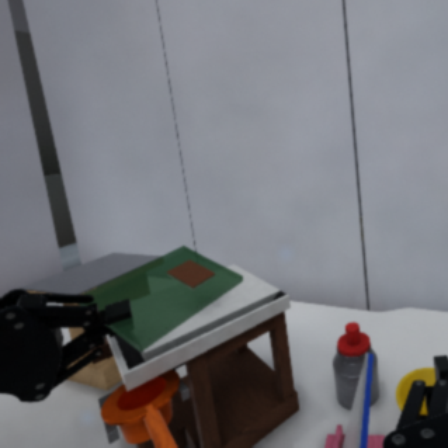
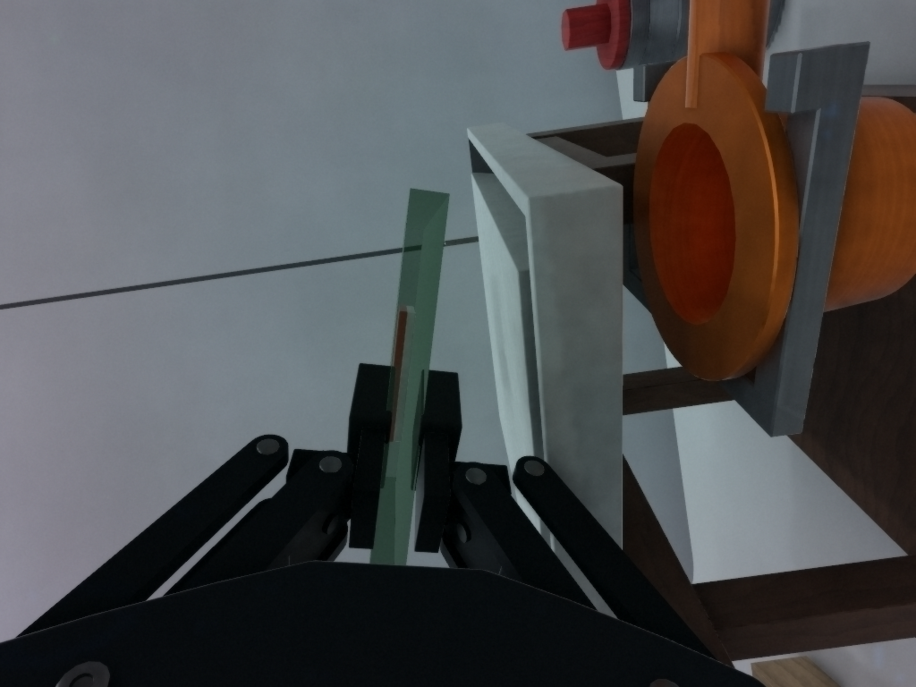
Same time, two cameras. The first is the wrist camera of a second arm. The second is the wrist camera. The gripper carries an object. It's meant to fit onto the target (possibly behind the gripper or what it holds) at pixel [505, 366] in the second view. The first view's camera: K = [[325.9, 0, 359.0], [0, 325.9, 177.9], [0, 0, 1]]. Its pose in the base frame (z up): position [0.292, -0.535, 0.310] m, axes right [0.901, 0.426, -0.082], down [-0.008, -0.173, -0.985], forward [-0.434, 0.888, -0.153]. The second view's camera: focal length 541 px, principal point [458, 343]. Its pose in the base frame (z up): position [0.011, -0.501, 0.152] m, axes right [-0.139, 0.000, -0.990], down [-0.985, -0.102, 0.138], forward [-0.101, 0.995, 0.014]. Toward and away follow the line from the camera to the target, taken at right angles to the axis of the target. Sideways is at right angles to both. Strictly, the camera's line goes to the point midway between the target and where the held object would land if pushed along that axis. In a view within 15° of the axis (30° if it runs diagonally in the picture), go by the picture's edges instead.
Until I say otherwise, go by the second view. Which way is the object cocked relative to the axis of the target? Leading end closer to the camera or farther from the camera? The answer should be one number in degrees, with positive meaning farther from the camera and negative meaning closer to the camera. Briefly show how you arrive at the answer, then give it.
Leading end at [412, 389]
10 mm back along its center line: [376, 386]
If it were straight, that would be at [377, 394]
The difference has a component of 0.9 px closer to the camera
At about 0.63 px/mm, that's 0.9 / 0.63 = 1.4 mm
Its back end leans asin(1.4 / 10) = 8° that way, so its leading end points farther from the camera
=> 8
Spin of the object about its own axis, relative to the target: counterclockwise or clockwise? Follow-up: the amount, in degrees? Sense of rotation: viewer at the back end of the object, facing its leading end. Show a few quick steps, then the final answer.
Across its leading end, its midline runs from [394, 547] to [432, 217]
Matched to the target, that would run from [395, 518] to [434, 222]
So it's rolled about 17° counterclockwise
=> 17° counterclockwise
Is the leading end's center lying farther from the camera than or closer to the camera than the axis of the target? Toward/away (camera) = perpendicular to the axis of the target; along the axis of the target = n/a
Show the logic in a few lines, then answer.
The second view: leading end at [412, 389], target at [505, 366]
The first view: leading end at [166, 291], target at [194, 303]
Let g be the gap along the axis, d the offset away from the second view's camera, and s the offset downward in the second view
s ≈ 3.0 mm
In the second view it looks 26.1 mm out along the axis: 1.0 g + 0.07 d = 26.1
In the first view it looks -21.7 mm across the axis (right is positive): 0.72 d - 0.69 s = -21.7
Solving: g = 28.0 mm, d = -27.3 mm
=> closer
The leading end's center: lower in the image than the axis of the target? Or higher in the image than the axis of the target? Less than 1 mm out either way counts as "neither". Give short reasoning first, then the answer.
Leading end at [412, 389], target at [505, 366]
Gap along the axis ≈ 28.0 mm
Pushed straight on, it lands at [512, 375]
Its miss has a component of 9.9 px down in the image
Scale that way ≈ 3.32 px/mm
Offset = 9.9 / 3.32 = 3.0 mm
=> lower
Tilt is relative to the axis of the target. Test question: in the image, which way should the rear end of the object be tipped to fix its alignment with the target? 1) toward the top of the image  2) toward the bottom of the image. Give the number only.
2
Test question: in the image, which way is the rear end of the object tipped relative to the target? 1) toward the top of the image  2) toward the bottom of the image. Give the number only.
1
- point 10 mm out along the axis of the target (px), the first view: [193, 294]
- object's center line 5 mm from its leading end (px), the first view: [166, 287]
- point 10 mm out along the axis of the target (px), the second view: [474, 371]
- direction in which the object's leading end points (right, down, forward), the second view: [0.99, 0.11, 0.12]
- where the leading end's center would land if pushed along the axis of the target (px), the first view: [171, 318]
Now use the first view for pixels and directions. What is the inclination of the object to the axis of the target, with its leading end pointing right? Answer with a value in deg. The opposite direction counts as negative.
-2
